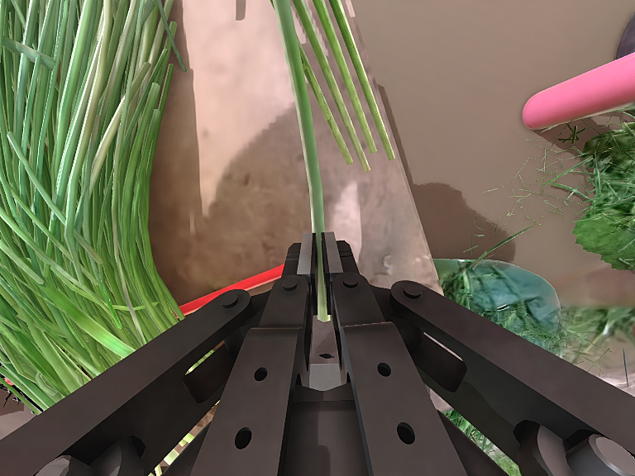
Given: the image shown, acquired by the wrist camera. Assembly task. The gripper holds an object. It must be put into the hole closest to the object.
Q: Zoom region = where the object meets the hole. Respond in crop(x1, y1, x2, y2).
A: crop(270, 250, 390, 370)
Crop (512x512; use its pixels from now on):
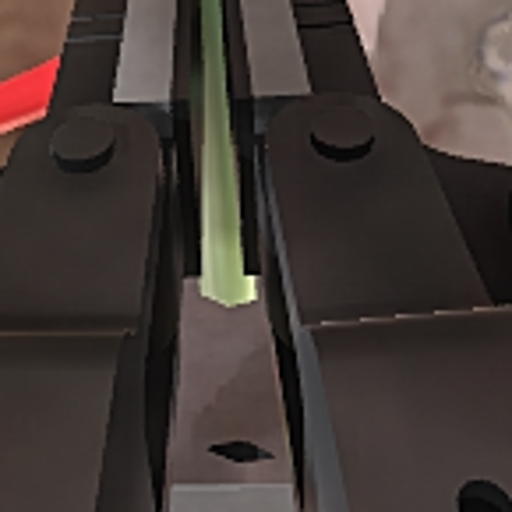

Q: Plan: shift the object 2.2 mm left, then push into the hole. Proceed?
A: Yes. It's already straight, so go ahead.
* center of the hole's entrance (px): (240, 451)
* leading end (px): (233, 306)
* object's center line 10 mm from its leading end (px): (222, 246)
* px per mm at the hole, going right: 6.6
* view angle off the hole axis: 46 deg
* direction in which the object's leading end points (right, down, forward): [0.16, 0.96, 0.23]
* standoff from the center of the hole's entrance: 24.9 mm
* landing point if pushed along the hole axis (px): (255, 447)
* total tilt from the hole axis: 1 deg
